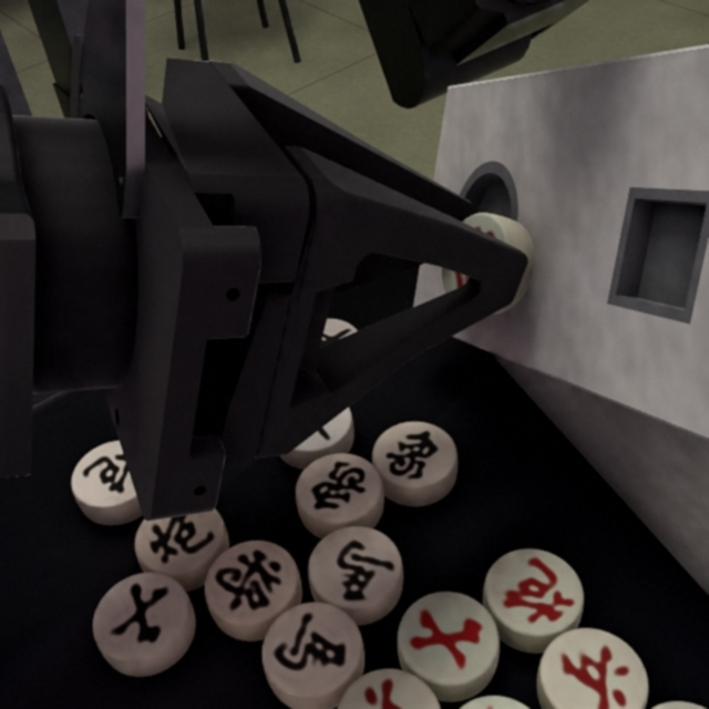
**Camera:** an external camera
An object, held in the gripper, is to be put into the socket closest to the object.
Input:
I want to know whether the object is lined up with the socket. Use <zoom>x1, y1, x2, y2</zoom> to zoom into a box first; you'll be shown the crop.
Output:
<zoom>320, 80, 670, 430</zoom>
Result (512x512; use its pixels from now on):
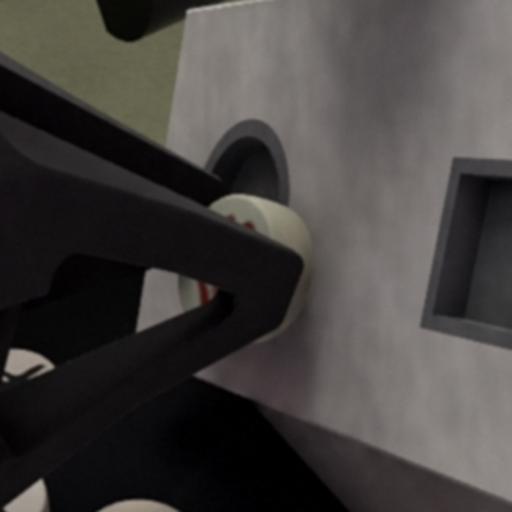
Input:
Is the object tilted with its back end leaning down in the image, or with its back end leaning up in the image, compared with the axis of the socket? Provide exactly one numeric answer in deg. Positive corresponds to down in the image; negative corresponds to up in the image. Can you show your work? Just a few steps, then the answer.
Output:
Leading end at (263, 274)
10 mm back along its center line: (224, 264)
If it were straight, that would be at (217, 268)
The difference has a component of 4.8 px up in the image
At about 5.46 px/mm, that's 4.8 / 5.46 = 0.9 mm
Its back end leans asin(0.9 / 10) = 5° that way, so its leading end points down in the image
Answer: -5
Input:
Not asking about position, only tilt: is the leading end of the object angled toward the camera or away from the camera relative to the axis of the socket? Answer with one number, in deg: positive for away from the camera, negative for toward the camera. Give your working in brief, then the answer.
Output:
Leading end at (263, 274)
10 mm back along its center line: (224, 264)
If it were straight, that would be at (217, 268)
The difference has a component of 5.3 px toward the camera
At about 2.7 px/mm, that's 5.3 / 2.7 = 2.0 mm
Its back end leans asin(2.0 / 10) = 12° that way, so its leading end points away from the camera
Answer: 12
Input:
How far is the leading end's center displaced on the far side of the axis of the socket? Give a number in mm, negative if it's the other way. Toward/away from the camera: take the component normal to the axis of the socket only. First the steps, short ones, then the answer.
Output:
Leading end at (263, 274), socket at (236, 214)
Gap along the axis ≈ 2.9 mm
Pushed straight in, it lands at (276, 276)
Its miss has a component of 49.5 px toward the camera
Scale that way ≈ 2.66 px/mm
Offset = 49.5 / 2.66 = 18.6 mm
Answer: -18.6
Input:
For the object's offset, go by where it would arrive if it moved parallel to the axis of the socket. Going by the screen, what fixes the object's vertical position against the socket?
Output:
Bring it higher
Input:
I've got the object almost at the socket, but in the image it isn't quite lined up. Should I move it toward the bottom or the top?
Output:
top
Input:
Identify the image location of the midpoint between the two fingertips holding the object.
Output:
(250, 250)
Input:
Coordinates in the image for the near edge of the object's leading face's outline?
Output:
(313, 284)
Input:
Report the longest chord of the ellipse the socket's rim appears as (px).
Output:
156 px
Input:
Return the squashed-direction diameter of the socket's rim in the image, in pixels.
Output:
78 px
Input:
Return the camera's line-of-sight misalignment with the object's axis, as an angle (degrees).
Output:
47°
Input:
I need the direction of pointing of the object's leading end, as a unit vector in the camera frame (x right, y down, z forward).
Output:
[0.82, 0.12, 0.57]
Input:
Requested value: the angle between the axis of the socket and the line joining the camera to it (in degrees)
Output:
60°
